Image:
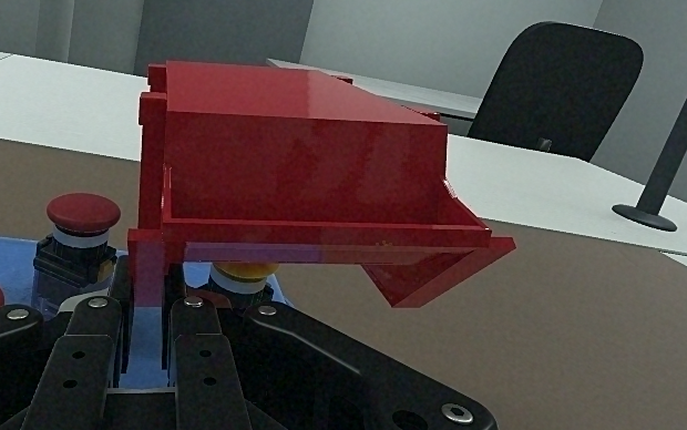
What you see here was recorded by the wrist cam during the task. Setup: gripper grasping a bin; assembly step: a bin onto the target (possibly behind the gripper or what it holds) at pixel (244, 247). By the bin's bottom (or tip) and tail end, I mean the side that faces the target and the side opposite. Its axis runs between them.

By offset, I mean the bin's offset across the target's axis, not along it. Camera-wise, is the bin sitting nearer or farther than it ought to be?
nearer
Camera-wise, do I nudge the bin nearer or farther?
farther
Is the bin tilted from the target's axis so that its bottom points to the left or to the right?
Right
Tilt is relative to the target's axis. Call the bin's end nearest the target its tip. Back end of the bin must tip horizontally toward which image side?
Right
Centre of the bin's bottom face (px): [249, 225]
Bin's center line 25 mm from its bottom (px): [254, 179]
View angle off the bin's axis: 65.1°
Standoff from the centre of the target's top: 13.7 mm
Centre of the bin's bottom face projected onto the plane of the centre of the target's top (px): [244, 249]
